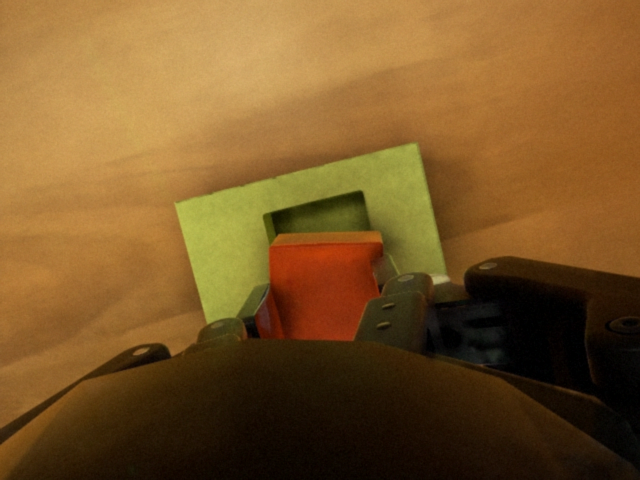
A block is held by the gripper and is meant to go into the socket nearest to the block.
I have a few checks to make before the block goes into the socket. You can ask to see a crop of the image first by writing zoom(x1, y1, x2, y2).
zoom(120, 130, 430, 440)
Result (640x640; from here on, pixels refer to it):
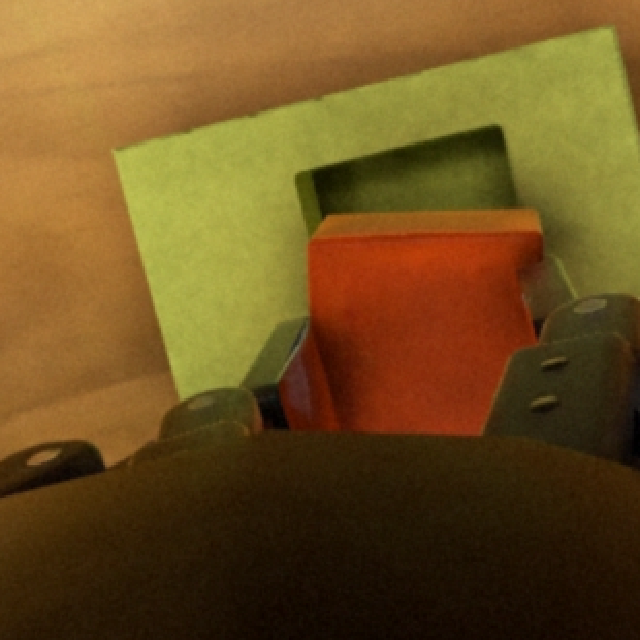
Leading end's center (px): (433, 312)
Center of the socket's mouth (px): (420, 251)
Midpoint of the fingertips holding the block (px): (428, 344)
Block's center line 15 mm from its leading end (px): (430, 332)
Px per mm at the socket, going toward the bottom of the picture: 5.6
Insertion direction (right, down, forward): [0.08, -0.12, 0.99]
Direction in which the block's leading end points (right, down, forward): [0.05, -0.15, 0.99]
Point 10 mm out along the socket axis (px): (415, 259)

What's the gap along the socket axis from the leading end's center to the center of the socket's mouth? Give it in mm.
Can't tell exactly from nearly end-on: roughly 0 to 5 mm. A look from the side would help.
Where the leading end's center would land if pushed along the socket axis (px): (434, 310)

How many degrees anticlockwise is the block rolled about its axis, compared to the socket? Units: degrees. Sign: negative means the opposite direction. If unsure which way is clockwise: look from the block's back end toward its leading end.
-12

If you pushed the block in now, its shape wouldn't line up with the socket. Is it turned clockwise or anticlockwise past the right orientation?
It's turned clockwise past it.

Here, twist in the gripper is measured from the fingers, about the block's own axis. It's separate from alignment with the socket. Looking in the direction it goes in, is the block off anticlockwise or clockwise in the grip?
clockwise

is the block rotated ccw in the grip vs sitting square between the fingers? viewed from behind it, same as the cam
no

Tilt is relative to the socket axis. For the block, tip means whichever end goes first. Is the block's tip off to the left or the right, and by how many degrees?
The left, 2°

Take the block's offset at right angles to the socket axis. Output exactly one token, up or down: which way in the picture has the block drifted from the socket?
down

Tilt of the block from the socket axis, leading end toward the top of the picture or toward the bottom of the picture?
Up

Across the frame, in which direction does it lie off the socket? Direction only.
right
